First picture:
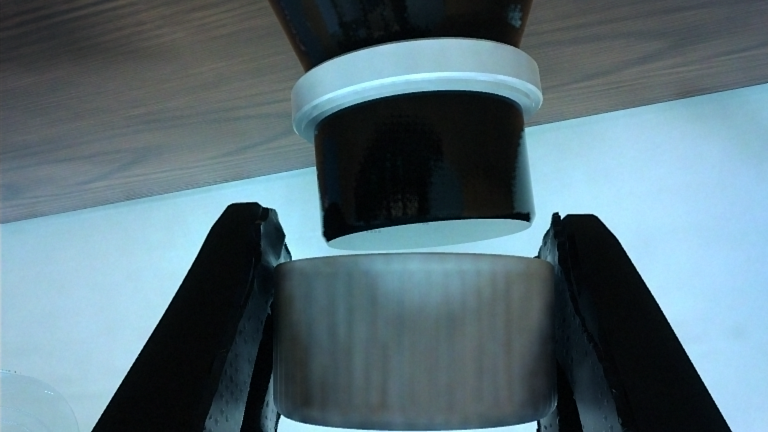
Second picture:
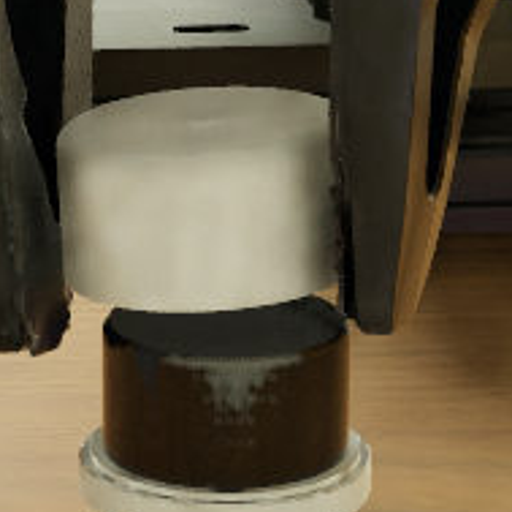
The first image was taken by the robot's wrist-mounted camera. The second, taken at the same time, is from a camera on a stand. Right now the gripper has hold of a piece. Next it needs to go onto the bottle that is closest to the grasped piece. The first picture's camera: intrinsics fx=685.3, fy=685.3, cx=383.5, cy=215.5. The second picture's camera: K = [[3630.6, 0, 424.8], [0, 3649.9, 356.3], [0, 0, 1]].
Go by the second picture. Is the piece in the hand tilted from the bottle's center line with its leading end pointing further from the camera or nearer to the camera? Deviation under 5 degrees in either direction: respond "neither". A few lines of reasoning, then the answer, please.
If it were straight, the piece would be seen about 72° from end-on
It's seen about 74° from end-on
Its back end leans 74 - 72 = 2° further from the camera, so its leading end points nearer to the camera
Answer: neither
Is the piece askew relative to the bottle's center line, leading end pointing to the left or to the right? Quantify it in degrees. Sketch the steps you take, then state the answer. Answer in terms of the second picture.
Leading end at (213, 268)
10 mm back along its center line: (207, 172)
If it were straight, that would be at (214, 173)
The difference has a component of 7.8 px to the left
At about 9.92 px/mm, that's 7.8 / 9.92 = 0.8 mm
Its back end leans asin(0.8 / 10) = 5° that way, so its leading end points to the right
Answer: 5 degrees right
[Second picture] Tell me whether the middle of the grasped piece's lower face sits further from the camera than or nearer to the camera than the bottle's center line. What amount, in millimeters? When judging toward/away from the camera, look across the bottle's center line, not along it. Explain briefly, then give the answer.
The second picture: leading end at (213, 268), bottle at (227, 318)
The first picture: leading end at (412, 267), bottle at (428, 236)
Let g be the gap along the axis, d the offset away from the second picture's camera, and s the offset to the right in the second picture
s ≈ -1.4 mm
In the second picture it looks 5.1 mm out along the axis: 0.95 g + 0.32 d = 5.1
In the first picture it looks 3.2 mm out along the axis: 0.99 g - 0.12 d - 0.02 s = 3.2
Solving: g = 3.8 mm, d = 4.7 mm
Answer: 4.7 mm further
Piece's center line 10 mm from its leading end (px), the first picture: (413, 359)
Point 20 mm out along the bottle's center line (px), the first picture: (446, 411)
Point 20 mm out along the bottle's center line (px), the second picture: (229, 126)
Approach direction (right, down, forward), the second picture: [-0.03, 0.94, 0.33]
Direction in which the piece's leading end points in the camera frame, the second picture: [0.05, 0.95, 0.31]
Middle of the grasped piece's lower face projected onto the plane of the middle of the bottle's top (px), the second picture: (213, 303)
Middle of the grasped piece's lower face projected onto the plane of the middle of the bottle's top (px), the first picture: (409, 233)
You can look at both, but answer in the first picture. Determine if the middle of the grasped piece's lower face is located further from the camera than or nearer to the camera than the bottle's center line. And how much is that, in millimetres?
4.4 mm nearer
